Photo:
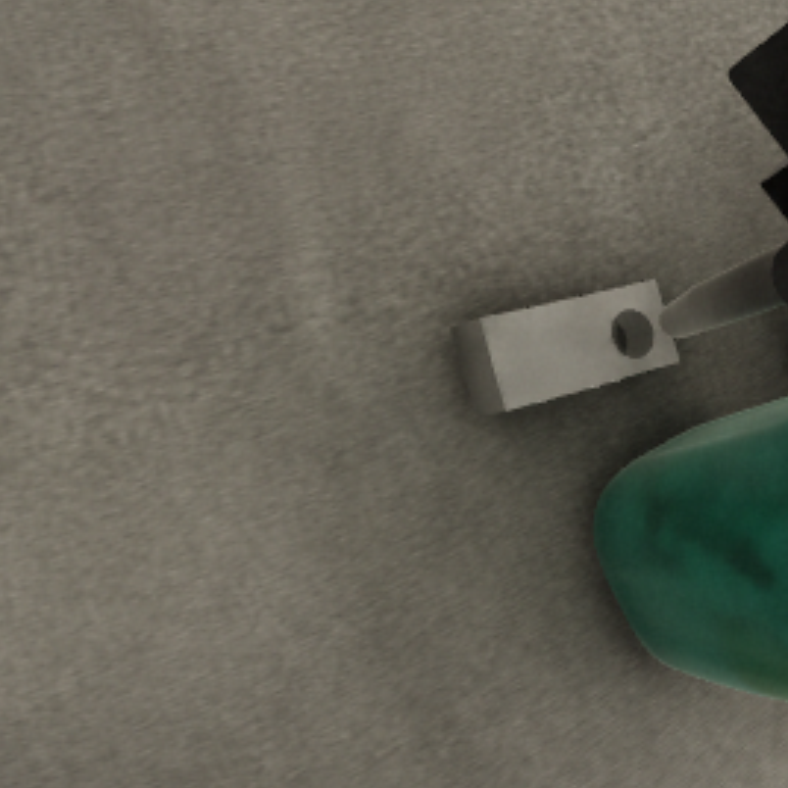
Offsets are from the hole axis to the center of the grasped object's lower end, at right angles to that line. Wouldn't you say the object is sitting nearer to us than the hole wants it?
No

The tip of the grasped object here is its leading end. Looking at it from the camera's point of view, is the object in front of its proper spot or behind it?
behind

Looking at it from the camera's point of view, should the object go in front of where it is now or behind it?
front

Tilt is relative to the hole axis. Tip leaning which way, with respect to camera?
Away from the camera.

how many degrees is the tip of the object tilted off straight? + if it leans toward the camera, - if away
-7°

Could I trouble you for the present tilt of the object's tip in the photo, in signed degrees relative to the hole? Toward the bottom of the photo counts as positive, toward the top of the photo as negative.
+4°

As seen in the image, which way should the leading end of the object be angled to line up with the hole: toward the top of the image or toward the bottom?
top
